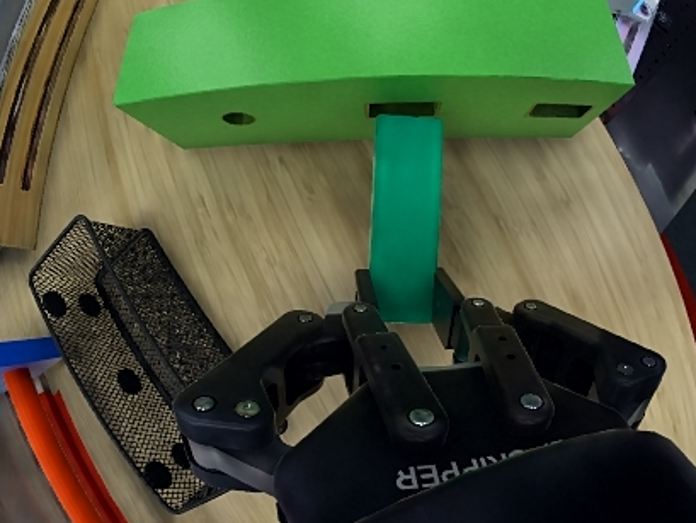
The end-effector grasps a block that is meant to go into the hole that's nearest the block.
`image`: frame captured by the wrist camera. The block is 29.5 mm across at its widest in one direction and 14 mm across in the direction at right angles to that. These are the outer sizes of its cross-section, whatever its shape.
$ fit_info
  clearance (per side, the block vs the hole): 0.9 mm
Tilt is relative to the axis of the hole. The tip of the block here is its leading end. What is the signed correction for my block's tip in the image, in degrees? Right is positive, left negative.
-4.4°
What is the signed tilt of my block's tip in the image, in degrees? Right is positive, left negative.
4.4°
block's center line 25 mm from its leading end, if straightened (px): (411, 172)
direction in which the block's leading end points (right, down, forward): [0.05, -1.00, 0.04]
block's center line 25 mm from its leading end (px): (406, 174)
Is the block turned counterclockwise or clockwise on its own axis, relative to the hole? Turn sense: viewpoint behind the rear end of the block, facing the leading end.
clockwise
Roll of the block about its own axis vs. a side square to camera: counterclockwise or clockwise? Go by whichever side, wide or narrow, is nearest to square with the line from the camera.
clockwise
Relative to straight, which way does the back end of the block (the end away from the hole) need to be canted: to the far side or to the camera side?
Camera side
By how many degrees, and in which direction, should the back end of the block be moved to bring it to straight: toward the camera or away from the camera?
8.3°, toward the camera
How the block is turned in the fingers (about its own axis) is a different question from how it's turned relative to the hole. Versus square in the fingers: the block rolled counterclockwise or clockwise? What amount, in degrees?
2.0° counterclockwise
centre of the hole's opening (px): (402, 110)
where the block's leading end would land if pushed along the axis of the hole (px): (407, 110)
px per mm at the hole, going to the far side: 0.9
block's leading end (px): (408, 119)
